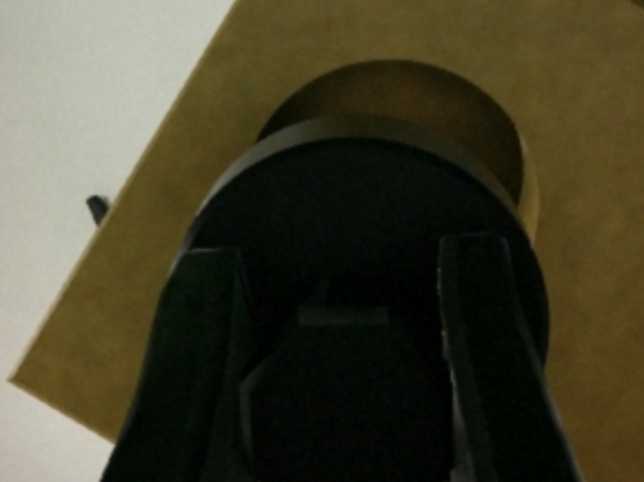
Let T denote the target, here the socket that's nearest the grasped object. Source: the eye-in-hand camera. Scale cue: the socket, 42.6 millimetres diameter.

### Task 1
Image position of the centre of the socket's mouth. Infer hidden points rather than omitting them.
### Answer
(389, 205)
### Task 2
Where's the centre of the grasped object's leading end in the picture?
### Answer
(358, 283)
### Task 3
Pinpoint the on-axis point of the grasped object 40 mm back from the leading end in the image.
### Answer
(347, 417)
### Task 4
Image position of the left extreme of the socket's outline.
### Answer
(241, 208)
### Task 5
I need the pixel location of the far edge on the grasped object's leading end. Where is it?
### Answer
(362, 447)
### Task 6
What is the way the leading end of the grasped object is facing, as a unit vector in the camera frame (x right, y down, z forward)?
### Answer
[0.09, -0.17, 0.98]
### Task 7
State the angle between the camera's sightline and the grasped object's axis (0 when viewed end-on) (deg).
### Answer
18°
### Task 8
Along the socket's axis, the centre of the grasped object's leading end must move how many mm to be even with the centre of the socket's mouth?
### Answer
32.7 mm
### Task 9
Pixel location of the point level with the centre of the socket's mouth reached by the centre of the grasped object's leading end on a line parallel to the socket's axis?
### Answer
(359, 208)
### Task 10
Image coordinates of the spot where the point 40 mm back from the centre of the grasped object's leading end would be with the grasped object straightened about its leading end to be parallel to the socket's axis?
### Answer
(356, 428)
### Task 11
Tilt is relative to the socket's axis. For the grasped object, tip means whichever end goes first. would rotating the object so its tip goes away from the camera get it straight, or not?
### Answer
no
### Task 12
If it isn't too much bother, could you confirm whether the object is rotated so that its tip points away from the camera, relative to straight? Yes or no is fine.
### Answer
Yes
